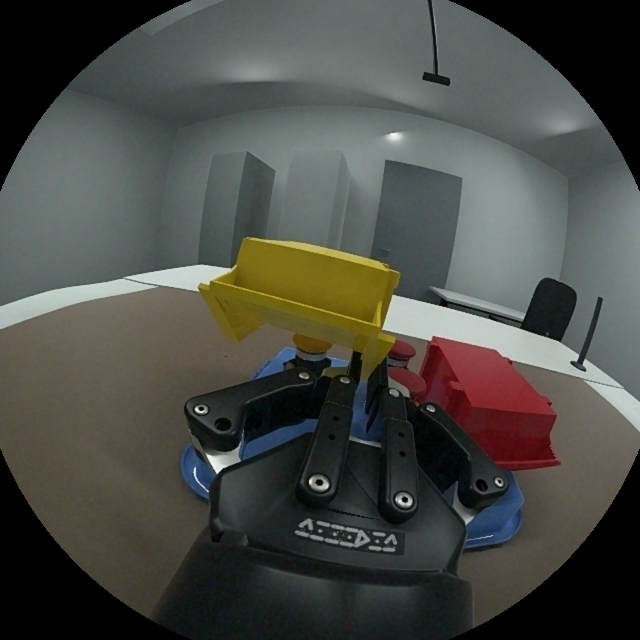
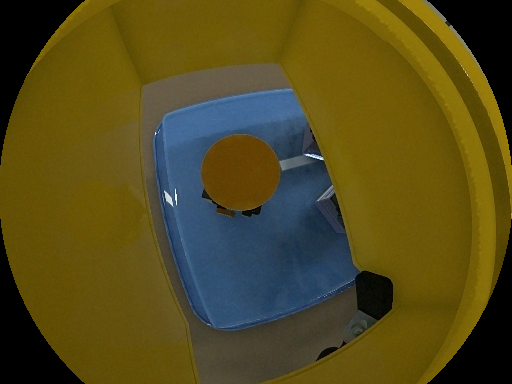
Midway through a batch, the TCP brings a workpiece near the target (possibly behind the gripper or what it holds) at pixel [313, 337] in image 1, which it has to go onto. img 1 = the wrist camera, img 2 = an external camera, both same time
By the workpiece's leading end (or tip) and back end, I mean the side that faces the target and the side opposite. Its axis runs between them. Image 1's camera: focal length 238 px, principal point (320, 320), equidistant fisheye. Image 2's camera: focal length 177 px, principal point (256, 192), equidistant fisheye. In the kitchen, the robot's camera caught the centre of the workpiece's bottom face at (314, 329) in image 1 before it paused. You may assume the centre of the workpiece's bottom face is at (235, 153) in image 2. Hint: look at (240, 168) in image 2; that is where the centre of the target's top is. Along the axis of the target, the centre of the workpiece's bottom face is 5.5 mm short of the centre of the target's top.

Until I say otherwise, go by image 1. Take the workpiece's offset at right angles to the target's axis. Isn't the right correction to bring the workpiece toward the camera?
Yes
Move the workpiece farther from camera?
No
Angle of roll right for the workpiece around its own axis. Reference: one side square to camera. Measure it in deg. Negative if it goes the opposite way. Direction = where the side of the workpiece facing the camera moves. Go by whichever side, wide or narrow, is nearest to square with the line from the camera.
-8
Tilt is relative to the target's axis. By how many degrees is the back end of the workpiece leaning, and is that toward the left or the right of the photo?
4°, toward the right.
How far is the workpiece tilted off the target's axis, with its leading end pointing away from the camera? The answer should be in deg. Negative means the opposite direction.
1
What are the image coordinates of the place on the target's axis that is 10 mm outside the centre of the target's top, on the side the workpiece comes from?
(314, 327)
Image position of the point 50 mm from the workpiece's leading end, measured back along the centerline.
(325, 279)
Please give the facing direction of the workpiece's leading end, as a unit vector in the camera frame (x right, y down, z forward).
[-0.22, 0.92, 0.32]
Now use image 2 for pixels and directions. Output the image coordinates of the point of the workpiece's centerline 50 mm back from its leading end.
(251, 63)
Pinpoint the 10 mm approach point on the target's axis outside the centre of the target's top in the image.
(241, 161)
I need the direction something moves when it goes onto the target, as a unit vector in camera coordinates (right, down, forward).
[-0.10, 0.17, 0.98]
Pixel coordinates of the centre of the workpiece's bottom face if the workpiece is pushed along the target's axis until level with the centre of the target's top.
(235, 157)
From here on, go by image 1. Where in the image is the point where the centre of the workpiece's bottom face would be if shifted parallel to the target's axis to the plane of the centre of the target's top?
(313, 334)
